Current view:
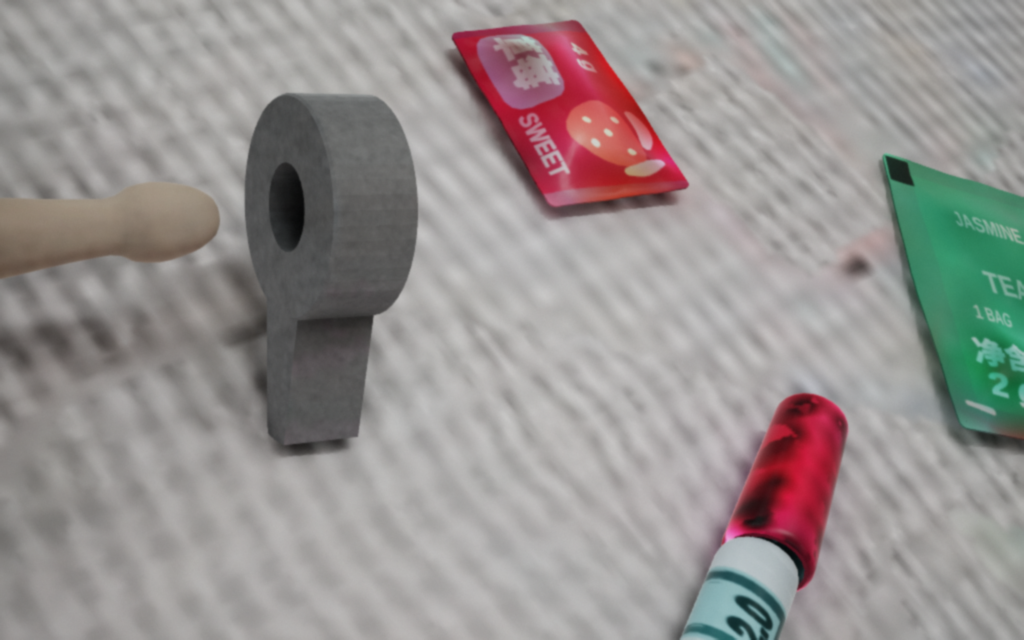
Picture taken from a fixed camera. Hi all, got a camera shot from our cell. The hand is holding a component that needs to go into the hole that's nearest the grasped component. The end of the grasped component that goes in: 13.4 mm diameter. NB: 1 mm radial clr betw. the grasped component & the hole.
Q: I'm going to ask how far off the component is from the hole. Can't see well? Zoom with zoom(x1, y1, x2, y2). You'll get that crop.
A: zoom(0, 10, 390, 400)
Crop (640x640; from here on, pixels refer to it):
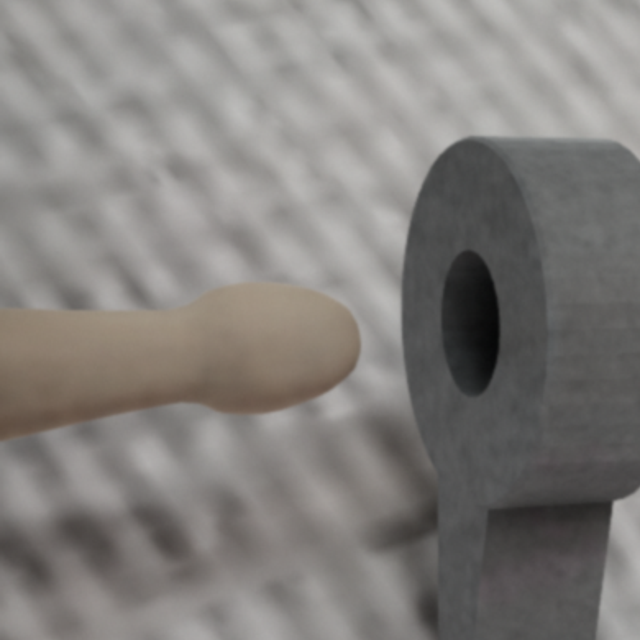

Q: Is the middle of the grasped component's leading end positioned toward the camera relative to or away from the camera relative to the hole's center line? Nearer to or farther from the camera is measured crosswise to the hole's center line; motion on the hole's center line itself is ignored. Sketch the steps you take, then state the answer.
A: Leading end at [357, 337], hole at [469, 323]
Gap along the axis ≈ 11.2 mm
Pushed straight in, it lands at [457, 335]
Its miss has a component of 12.9 px away from the camera
Scale that way ≈ 3.76 px/mm
Offset = 12.9 / 3.76 = 3.4 mm
Answer: Away

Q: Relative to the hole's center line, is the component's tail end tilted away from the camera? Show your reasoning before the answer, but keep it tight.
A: If it were straight, the component would be seen about 69° from end-on
It's seen about 73° from end-on
Its tail end leans 73 - 69 = 4° away from the camera, so its leading end points toward the camera
Answer: Yes

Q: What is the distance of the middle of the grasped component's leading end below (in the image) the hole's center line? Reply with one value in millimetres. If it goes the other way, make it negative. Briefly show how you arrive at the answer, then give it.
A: Leading end at [357, 337], hole at [469, 323]
Gap along the axis ≈ 11.2 mm
Pushed straight in, it lands at [457, 335]
Its miss has a component of 10.8 px down in the image
Scale that way ≈ 9.51 px/mm
Offset = 10.8 / 9.51 = 1.1 mm
Answer: 1.1

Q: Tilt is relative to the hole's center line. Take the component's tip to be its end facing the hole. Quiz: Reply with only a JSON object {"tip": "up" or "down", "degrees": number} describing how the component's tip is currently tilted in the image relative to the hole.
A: {"tip": "up", "degrees": 4}

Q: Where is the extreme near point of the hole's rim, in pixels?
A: [500, 323]

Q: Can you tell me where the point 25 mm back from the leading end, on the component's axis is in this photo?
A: [112, 362]

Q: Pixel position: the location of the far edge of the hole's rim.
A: [441, 324]

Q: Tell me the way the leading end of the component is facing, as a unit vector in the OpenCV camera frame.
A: [0.88, -0.13, 0.46]

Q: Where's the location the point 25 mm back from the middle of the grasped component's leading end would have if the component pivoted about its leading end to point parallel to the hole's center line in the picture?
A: [115, 343]

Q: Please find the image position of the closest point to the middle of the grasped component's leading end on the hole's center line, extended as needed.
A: [368, 326]
